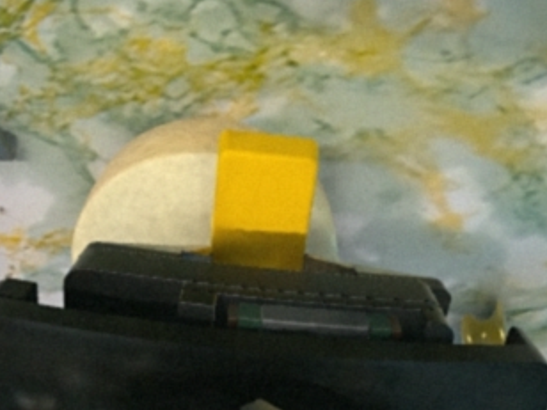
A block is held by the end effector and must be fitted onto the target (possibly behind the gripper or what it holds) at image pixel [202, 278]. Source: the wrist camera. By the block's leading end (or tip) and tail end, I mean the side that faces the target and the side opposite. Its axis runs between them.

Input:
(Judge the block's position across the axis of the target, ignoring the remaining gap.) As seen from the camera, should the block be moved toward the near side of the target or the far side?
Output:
far
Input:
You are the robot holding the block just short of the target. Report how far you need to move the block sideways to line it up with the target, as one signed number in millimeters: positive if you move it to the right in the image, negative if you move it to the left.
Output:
-17.5 mm
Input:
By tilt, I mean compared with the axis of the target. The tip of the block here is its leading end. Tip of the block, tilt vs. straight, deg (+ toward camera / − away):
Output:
-3°
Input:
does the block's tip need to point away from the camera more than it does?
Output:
no
